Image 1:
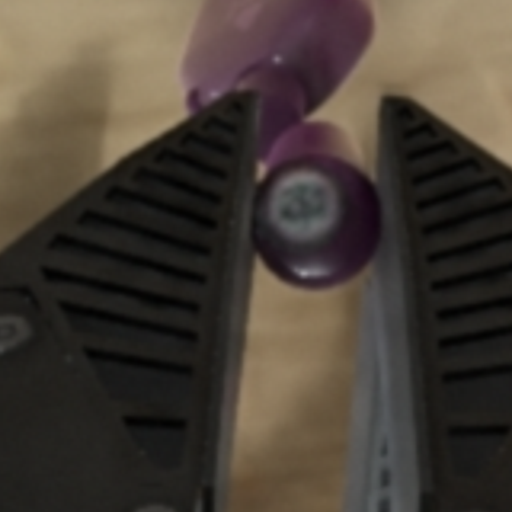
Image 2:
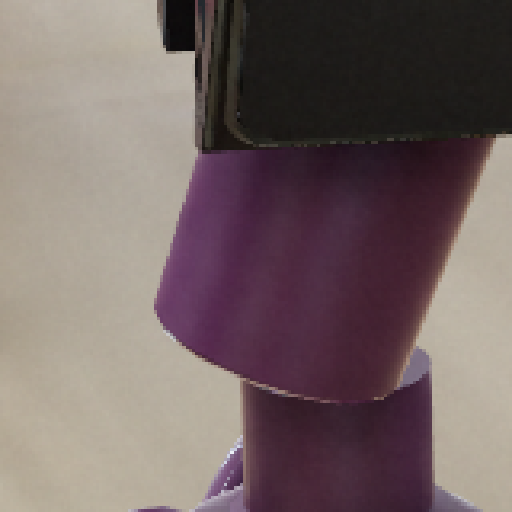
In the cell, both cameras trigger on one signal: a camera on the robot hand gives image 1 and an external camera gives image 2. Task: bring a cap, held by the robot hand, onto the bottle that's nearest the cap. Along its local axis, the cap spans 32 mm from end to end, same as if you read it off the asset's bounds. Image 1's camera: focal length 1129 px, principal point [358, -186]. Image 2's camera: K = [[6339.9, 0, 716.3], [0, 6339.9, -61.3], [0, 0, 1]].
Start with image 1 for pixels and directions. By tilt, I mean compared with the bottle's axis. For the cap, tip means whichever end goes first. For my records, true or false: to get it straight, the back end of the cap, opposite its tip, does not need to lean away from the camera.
False
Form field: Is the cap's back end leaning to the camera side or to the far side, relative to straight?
The back end leans 20° to the camera side.
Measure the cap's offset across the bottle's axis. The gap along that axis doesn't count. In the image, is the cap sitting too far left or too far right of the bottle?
Right
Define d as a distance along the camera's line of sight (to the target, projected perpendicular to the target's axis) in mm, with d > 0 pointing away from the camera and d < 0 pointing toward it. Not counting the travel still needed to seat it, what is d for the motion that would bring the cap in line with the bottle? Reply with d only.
-4.2
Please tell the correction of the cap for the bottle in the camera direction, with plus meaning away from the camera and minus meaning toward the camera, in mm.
-4.2 mm
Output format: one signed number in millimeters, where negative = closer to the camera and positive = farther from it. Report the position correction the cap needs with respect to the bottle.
-4.2
